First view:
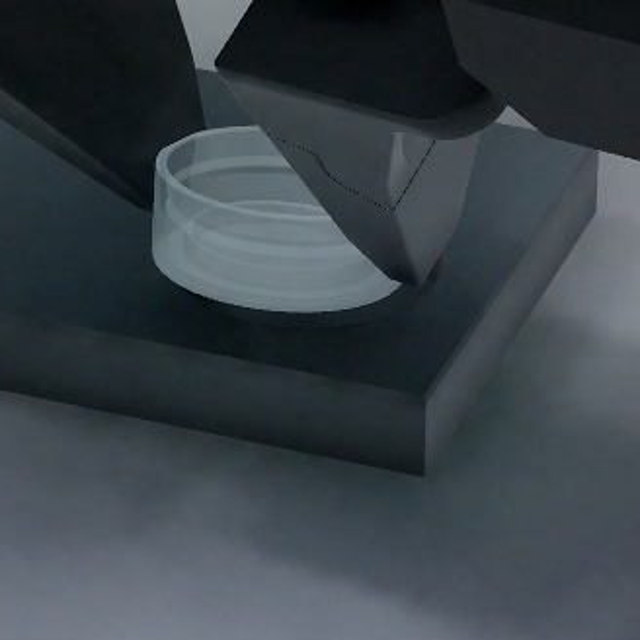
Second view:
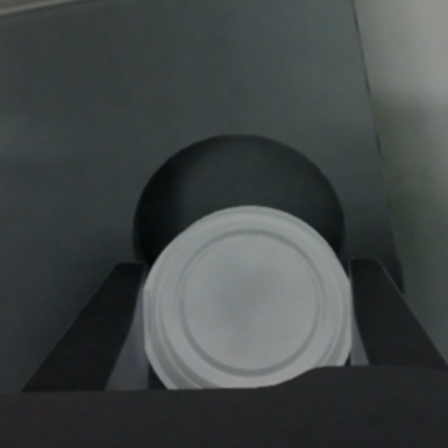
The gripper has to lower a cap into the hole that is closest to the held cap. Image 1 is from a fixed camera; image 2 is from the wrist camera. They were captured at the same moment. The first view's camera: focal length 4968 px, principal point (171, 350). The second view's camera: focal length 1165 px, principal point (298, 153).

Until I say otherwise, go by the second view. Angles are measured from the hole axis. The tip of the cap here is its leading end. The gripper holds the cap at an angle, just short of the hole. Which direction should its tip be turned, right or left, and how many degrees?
Left, 2 degrees
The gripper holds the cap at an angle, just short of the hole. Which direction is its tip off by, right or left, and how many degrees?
Right, 2 degrees
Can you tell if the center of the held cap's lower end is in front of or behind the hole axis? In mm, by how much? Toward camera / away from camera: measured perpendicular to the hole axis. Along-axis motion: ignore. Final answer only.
Behind, 9 mm
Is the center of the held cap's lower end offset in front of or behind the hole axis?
Behind
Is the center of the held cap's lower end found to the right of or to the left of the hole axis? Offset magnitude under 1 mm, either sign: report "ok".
Right
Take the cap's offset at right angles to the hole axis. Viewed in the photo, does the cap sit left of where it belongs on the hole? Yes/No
No
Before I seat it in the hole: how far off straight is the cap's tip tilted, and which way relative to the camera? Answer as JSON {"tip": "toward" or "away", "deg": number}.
{"tip": "away", "deg": 10}
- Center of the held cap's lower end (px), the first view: (278, 266)
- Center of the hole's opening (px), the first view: (305, 256)
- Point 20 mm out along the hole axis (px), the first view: (307, 106)
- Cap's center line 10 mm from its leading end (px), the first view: (285, 185)
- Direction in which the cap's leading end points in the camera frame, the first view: [-0.08, 0.92, 0.38]
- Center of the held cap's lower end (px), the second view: (250, 302)
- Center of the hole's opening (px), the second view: (239, 237)
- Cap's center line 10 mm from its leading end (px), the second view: (247, 316)
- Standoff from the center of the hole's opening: 4 mm
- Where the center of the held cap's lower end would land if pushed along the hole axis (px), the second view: (251, 293)
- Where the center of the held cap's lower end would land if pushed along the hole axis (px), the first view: (278, 293)
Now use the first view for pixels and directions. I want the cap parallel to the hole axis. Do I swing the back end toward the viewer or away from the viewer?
Toward
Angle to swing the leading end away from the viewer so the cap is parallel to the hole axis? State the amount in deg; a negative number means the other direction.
9
